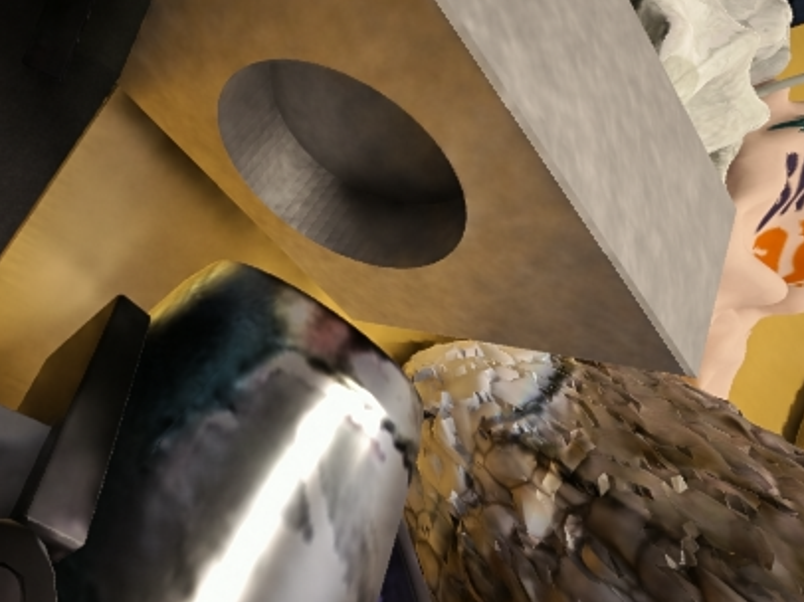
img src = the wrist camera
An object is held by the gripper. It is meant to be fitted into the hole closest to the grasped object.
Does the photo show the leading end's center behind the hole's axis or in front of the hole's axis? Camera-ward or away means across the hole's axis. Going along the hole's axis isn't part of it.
behind

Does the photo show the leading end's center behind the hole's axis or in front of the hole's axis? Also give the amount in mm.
behind, 7.9 mm

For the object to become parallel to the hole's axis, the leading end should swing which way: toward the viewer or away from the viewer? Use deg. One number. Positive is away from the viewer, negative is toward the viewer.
+1

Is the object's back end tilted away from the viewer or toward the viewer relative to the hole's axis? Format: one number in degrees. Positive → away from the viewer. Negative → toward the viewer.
+1

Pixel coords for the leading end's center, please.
(309, 333)

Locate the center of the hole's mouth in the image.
(324, 181)

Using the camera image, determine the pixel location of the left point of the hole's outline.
(216, 111)

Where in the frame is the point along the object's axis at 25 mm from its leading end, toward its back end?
(247, 426)

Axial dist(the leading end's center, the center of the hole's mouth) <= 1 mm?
no

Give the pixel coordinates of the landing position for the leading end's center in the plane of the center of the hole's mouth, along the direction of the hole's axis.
(374, 232)

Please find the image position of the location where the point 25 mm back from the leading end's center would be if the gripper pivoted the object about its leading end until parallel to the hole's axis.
(248, 427)

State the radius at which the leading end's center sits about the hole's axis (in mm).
19.8 mm
